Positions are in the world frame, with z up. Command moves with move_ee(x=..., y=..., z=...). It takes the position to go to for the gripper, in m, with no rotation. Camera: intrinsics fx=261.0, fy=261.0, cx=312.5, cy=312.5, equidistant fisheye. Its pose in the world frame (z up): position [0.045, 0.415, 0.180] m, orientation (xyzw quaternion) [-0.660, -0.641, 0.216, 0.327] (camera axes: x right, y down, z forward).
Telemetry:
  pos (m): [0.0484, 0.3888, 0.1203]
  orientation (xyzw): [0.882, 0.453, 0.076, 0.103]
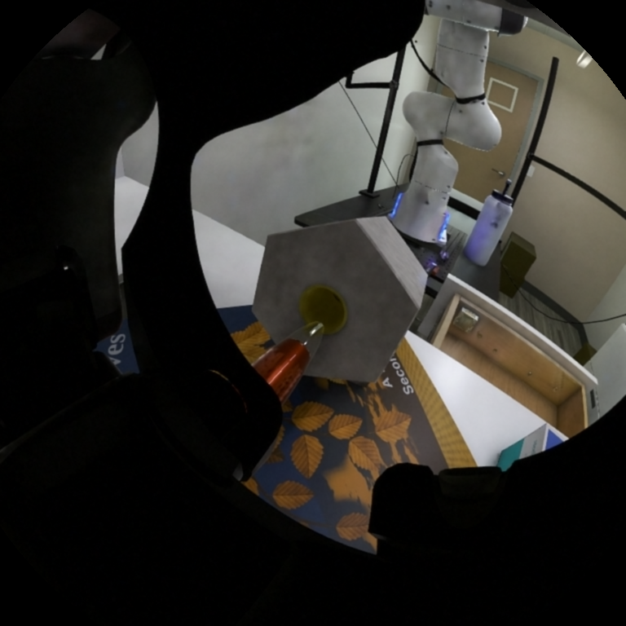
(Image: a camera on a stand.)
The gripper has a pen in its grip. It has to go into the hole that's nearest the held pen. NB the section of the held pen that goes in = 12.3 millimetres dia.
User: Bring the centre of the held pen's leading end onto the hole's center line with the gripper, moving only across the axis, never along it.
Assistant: move_ee(x=0.0467, y=0.3888, z=0.1255)
